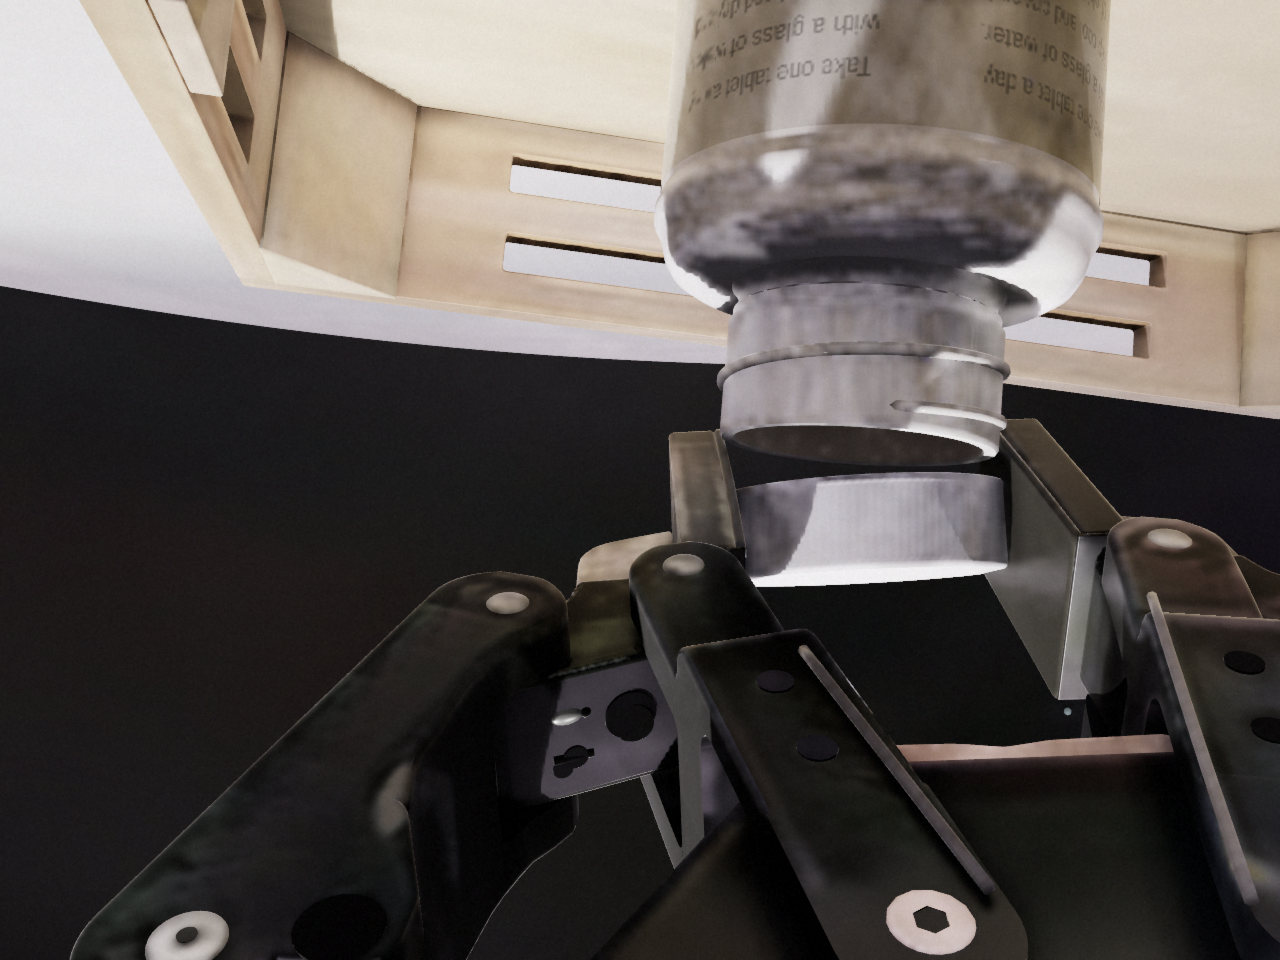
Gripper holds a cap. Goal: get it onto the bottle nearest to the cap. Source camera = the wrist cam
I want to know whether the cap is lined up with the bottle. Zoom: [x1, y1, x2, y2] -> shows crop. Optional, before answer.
[680, 180, 1250, 750]
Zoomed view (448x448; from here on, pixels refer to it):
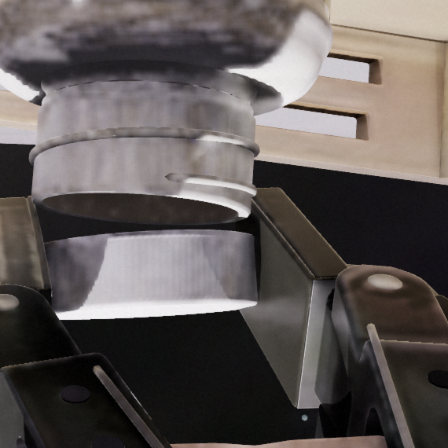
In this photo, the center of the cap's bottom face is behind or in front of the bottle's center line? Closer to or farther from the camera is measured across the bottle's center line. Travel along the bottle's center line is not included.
Behind
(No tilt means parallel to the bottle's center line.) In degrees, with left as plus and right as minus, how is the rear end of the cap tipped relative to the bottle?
-8°
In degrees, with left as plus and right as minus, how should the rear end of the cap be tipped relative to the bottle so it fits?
+8°
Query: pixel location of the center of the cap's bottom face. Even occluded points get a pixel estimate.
(136,246)
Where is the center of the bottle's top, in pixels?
(138,209)
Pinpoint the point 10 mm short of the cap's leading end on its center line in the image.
(140,303)
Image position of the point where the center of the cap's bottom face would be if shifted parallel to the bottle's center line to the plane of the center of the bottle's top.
(138,220)
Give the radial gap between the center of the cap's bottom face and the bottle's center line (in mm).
13 mm
